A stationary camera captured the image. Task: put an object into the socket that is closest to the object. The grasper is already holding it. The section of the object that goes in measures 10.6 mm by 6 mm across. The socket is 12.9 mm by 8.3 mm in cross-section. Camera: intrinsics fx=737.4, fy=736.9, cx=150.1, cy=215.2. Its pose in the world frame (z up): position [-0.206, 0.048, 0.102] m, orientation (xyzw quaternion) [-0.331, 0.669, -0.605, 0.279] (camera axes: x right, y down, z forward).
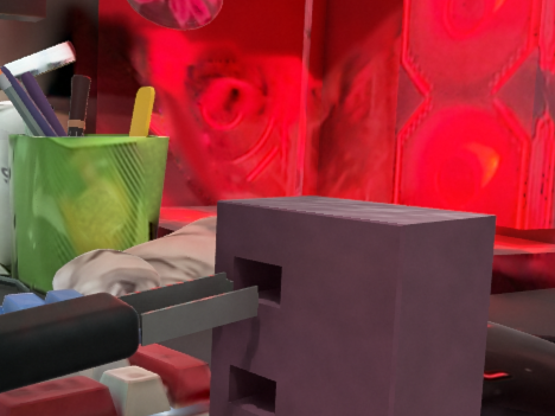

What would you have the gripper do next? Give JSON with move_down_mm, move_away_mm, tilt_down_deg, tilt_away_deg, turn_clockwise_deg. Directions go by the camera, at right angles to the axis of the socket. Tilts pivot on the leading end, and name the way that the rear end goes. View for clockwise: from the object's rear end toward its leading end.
{"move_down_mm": -1.7, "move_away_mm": -2.2, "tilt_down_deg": -4, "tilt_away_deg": -9, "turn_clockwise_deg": -5}

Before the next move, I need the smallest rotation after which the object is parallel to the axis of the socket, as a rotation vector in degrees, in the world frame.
[6, 0, 8]

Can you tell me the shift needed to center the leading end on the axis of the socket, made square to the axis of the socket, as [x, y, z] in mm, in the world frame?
[-1.6, 0.0, 2.3]

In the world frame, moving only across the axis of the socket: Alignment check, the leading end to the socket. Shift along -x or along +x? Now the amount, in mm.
1.6 mm -x

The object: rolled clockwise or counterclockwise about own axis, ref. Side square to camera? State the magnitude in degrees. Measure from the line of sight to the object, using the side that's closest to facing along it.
25 deg clockwise

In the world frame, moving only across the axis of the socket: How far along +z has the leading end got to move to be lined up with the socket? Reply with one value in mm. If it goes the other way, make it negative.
2.3

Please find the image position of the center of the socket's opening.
(256, 281)

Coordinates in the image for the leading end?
(242, 292)

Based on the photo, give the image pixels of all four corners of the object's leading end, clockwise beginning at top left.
(226, 271), (259, 286), (259, 315), (226, 299)

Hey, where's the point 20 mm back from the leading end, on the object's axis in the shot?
(157, 313)

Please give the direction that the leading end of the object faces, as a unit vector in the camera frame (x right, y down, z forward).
[0.85, -0.14, 0.50]

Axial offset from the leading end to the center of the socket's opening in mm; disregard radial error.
2.2 mm

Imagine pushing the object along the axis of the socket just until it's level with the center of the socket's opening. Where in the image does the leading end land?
(250, 291)

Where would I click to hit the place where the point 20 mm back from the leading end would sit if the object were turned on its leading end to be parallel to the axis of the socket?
(165, 305)
